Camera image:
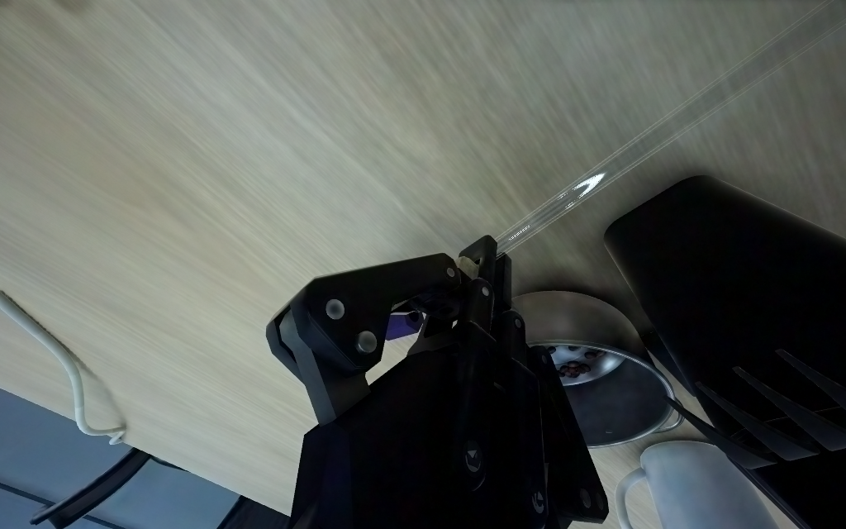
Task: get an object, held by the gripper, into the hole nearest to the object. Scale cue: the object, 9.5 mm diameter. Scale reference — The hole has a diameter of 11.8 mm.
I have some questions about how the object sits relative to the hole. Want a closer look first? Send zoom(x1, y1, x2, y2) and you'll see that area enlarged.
zoom(340, 270, 440, 370)
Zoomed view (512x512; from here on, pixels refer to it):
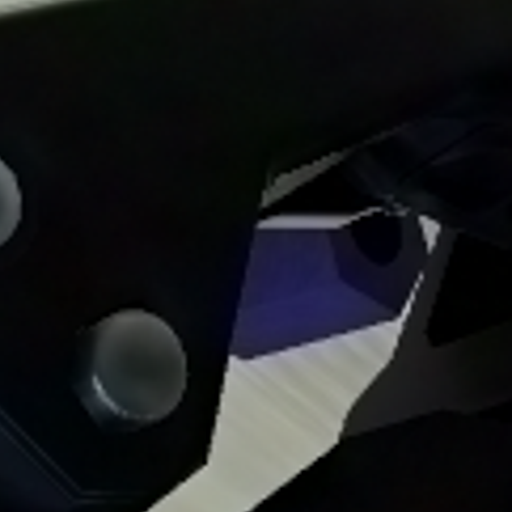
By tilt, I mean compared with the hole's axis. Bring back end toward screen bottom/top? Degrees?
Toward screen bottom, 13.6°
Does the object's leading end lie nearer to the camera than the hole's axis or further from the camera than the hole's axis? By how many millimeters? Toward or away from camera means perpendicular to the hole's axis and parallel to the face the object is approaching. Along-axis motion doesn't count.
2.5 mm nearer
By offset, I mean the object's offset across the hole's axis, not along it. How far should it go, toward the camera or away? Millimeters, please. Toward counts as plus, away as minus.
-2.5 mm
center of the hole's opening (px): (374, 218)
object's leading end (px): (382, 182)
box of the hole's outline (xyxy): [345, 172, 401, 264]
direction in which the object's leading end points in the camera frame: [-0.69, 0.54, 0.47]
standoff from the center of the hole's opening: 4.2 mm
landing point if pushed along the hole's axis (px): (354, 191)
